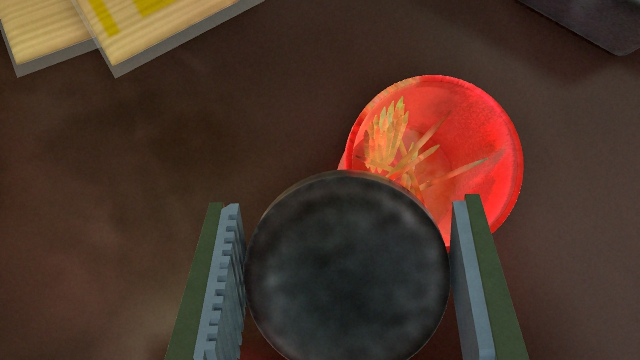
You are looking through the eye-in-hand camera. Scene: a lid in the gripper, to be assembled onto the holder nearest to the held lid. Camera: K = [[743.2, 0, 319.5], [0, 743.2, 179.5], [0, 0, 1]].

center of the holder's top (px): (435, 162)
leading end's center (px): (347, 267)
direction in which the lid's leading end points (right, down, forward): [0.05, -0.14, 0.99]
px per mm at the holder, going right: 3.5
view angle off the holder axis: 14°
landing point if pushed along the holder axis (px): (344, 267)
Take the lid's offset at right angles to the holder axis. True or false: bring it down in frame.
False
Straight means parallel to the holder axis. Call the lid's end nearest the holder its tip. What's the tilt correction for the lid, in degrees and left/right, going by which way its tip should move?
6° left
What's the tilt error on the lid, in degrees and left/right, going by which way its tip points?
6° right
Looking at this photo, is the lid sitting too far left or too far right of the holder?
It's sitting too far left.
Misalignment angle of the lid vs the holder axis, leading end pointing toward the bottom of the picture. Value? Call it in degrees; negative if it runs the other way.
-14
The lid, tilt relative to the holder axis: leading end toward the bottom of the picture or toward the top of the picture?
up
